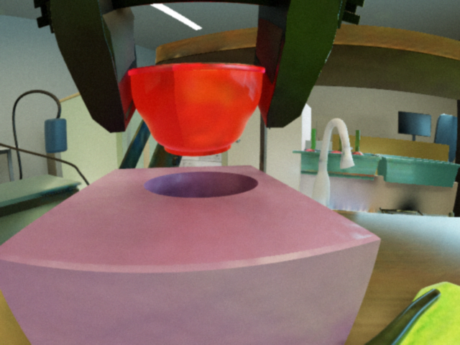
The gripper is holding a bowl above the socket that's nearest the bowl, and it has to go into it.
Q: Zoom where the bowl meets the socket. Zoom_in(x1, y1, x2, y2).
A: zoom_in(80, 80, 310, 310)
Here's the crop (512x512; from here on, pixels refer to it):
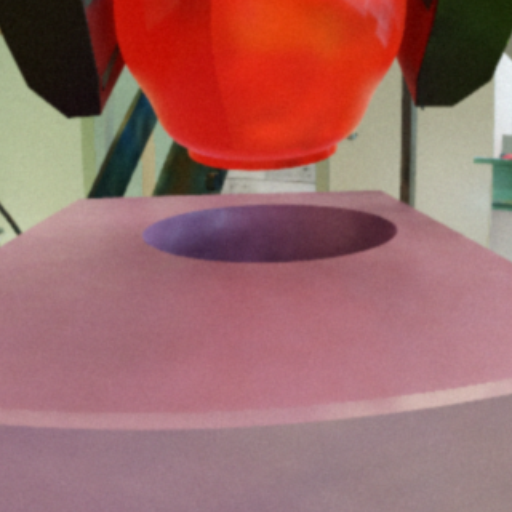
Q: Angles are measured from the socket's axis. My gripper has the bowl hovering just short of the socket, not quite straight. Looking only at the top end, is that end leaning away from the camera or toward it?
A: Toward the camera.
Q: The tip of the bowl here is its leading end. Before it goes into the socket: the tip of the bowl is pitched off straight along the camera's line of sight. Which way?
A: Away from the lens
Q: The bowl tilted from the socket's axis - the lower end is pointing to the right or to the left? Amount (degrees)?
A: right, 1.0°
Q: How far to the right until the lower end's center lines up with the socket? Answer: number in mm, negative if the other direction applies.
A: 1.0
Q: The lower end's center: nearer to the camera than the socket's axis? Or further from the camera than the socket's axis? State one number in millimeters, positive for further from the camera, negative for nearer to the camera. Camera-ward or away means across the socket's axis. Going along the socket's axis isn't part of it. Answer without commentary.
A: -3.3
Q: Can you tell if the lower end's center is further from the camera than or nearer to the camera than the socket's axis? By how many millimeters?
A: nearer, 3.3 mm
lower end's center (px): x=262, y=146
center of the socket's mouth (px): x=269, y=226
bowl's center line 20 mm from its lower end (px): x=260, y=25
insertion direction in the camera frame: [0.00, 0.98, 0.18]
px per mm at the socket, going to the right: 5.6
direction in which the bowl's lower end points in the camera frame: [-0.02, 0.92, 0.39]
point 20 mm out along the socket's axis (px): x=268, y=112
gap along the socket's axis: 14.5 mm
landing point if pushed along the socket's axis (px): x=264, y=231
